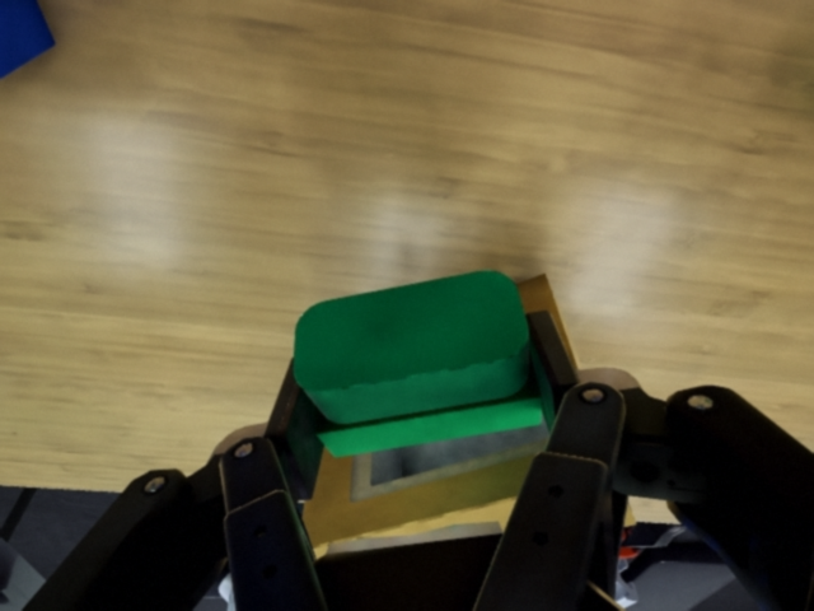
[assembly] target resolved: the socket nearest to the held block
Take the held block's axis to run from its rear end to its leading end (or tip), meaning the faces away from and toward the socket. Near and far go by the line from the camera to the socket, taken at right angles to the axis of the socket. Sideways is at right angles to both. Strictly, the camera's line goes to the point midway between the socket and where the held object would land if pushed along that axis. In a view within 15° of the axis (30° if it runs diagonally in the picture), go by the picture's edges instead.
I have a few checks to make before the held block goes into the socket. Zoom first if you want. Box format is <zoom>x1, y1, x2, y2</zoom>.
<zoom>240, 220, 620, 600</zoom>
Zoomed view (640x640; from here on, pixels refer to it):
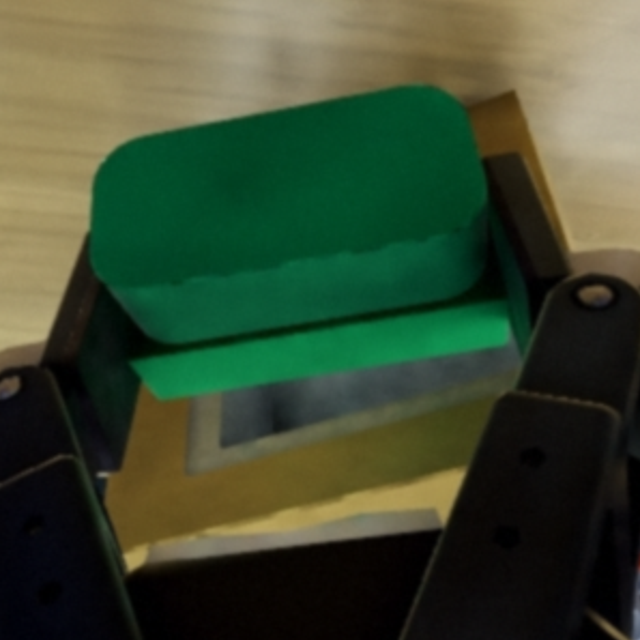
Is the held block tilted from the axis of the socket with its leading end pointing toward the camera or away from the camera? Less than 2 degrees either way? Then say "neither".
away
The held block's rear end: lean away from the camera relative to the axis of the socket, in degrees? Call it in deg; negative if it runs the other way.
-18
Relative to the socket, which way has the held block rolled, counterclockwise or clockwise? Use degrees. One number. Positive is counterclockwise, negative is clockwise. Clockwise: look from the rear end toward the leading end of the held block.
0
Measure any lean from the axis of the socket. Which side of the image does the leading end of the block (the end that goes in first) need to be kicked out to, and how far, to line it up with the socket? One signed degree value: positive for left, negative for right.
-8°
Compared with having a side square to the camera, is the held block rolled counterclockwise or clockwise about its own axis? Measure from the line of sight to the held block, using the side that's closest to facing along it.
clockwise
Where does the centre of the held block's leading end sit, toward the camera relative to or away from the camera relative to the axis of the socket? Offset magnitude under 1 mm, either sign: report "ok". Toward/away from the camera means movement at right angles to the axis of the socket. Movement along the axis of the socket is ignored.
toward
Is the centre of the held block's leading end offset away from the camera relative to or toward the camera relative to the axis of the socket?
toward
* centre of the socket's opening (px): x=360, y=337
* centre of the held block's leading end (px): x=319, y=293
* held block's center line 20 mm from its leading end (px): x=301, y=242
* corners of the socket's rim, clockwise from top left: x=224, y=317, x=497, y=228, x=534, y=363, x=219, y=449
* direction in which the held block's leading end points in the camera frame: [0.19, 0.57, 0.80]
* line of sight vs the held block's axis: 27 degrees
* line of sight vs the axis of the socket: 39 degrees
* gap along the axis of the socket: 19 mm
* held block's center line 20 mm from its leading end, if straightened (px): x=270, y=230
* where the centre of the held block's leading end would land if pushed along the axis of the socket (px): x=359, y=345
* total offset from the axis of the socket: 2 mm
